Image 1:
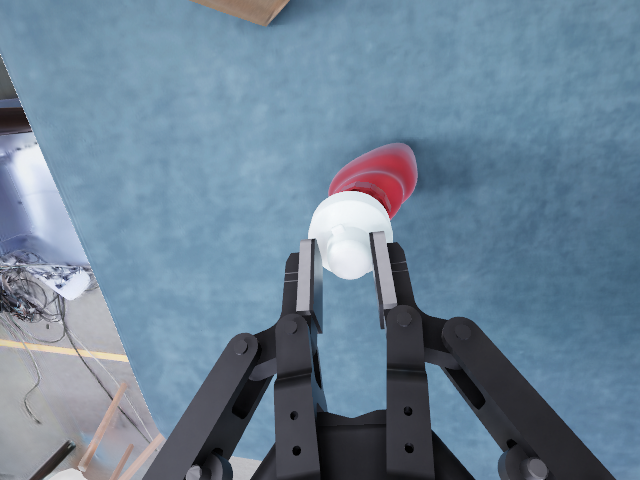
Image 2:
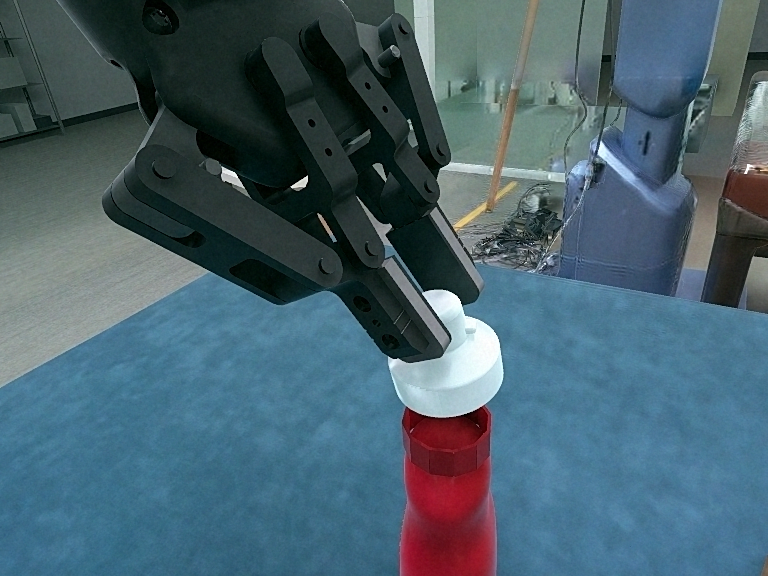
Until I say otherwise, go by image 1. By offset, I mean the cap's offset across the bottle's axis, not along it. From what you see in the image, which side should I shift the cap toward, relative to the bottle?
The right
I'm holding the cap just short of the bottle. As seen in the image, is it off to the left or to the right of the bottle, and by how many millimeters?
To the left, 1.9 mm
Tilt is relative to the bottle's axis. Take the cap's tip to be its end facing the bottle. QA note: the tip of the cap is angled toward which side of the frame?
Left
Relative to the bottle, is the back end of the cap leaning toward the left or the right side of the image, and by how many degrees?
Toward the right side, 9.0 degrees
